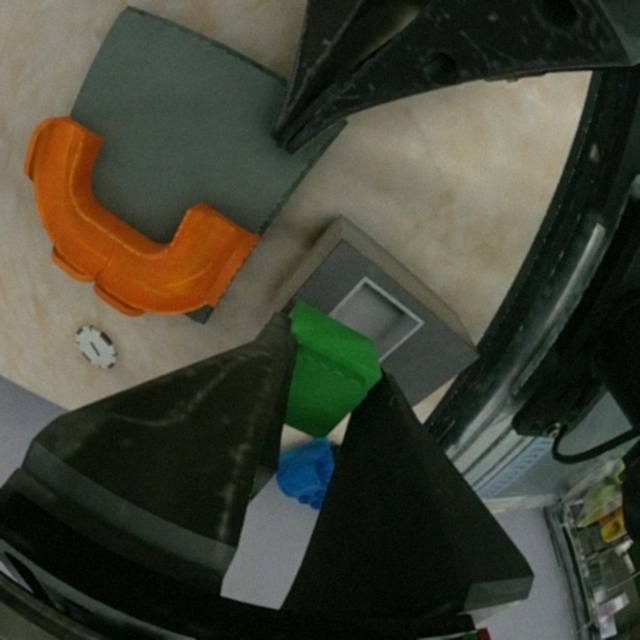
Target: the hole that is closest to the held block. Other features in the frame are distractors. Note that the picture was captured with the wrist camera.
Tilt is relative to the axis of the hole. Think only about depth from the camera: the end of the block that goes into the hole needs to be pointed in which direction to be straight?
Toward the camera

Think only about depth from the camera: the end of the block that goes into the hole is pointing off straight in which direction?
Away from the camera

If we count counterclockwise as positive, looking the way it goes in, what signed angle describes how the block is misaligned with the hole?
6°

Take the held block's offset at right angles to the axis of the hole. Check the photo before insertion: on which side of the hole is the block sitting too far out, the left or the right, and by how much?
The left, 21 mm

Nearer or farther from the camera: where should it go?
farther

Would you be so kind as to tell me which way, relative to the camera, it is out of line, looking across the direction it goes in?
Toward the camera

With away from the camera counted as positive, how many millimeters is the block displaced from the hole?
-6 mm
